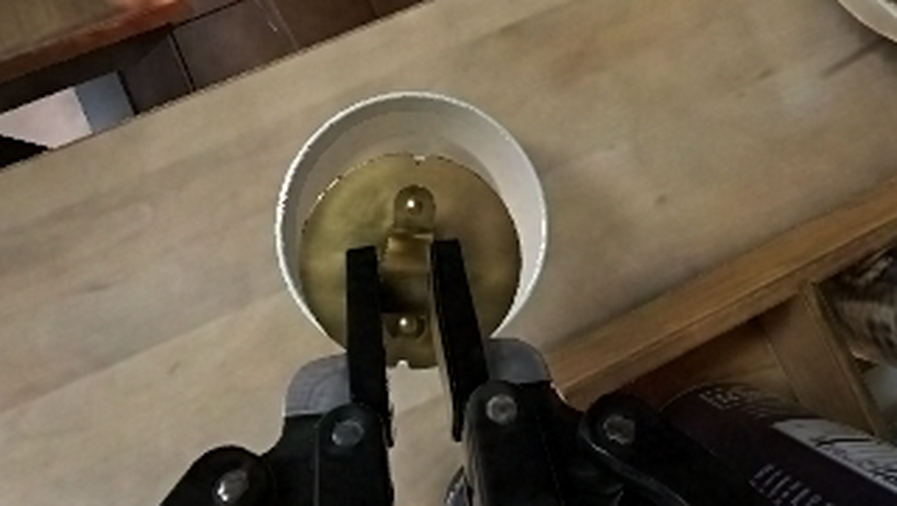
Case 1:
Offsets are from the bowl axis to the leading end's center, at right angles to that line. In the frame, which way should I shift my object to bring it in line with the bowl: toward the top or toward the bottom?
top
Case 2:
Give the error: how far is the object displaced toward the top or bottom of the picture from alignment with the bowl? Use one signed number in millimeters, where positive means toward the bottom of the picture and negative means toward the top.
+10.5 mm
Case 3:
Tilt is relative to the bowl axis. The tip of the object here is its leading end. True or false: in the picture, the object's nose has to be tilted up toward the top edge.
False
